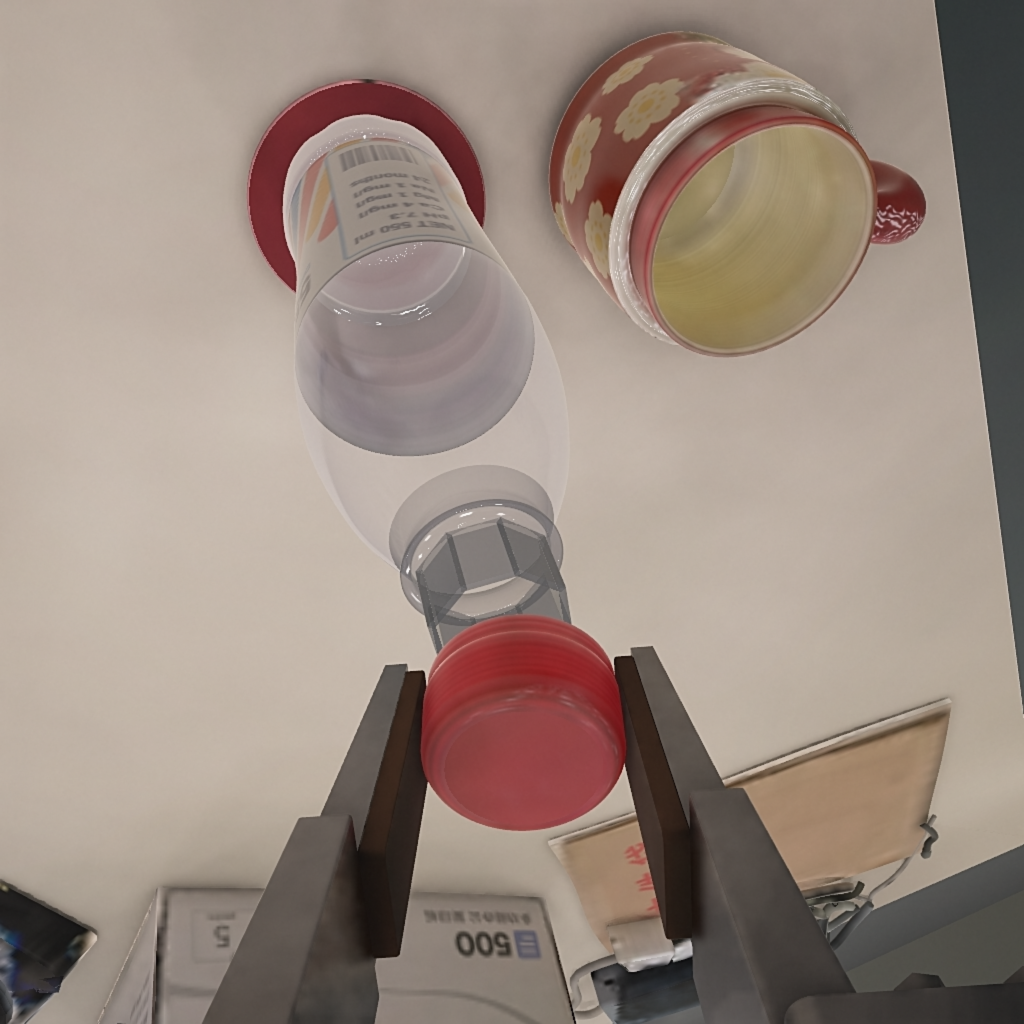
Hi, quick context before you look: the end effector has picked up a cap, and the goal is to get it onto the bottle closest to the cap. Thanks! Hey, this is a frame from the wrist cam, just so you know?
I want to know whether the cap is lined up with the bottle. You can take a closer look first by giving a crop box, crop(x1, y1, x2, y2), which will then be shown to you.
crop(290, 520, 670, 900)
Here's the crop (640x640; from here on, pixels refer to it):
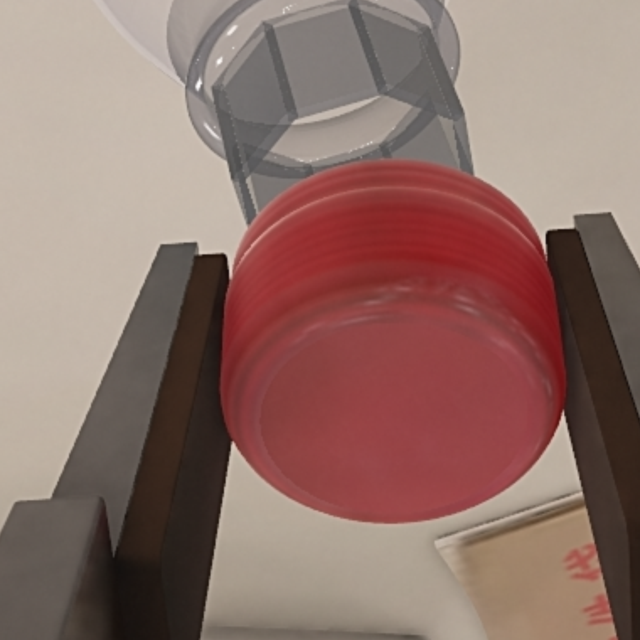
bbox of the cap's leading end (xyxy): [232, 156, 547, 396]
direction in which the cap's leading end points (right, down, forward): [-0.01, -0.49, 0.87]
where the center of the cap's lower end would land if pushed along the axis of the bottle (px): (362, 194)
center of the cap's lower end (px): (389, 282)
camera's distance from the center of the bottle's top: 14.8 cm
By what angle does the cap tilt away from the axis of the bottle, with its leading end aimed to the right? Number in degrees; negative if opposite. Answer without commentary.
10.3
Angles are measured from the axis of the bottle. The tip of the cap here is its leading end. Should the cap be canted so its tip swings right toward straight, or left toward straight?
Left
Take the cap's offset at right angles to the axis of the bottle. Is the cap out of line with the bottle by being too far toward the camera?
No
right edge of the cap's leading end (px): (545, 252)
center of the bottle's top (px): (357, 178)
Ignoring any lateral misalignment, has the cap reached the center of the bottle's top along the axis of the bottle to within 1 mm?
no
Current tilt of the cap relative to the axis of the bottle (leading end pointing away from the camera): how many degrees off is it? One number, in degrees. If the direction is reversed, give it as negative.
12.7
